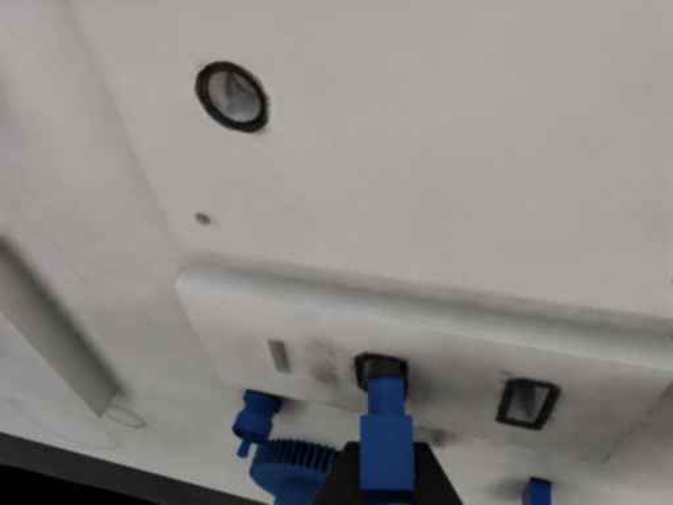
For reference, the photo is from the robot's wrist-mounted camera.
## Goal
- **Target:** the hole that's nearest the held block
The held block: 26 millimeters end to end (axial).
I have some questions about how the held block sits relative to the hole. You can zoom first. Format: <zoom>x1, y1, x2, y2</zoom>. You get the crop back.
<zoom>260, 275, 490, 505</zoom>
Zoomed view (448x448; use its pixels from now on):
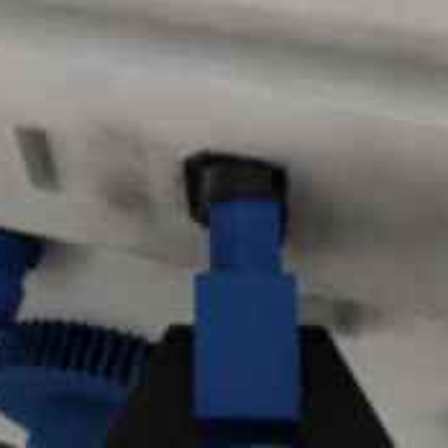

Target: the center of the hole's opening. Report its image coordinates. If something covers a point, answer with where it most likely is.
[237, 199]

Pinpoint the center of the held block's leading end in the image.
[244, 213]

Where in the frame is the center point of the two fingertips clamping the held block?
[256, 338]

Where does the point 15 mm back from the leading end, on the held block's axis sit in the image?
[246, 331]

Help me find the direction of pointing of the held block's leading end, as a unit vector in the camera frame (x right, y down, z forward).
[0.04, -0.83, 0.56]

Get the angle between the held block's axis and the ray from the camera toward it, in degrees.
71

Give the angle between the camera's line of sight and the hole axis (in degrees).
61

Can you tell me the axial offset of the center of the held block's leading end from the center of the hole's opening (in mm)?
3.1

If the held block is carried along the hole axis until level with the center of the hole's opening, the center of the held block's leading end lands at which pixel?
[249, 193]

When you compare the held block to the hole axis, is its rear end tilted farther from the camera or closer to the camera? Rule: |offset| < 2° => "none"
farther

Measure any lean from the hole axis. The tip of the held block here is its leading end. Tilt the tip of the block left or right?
Right
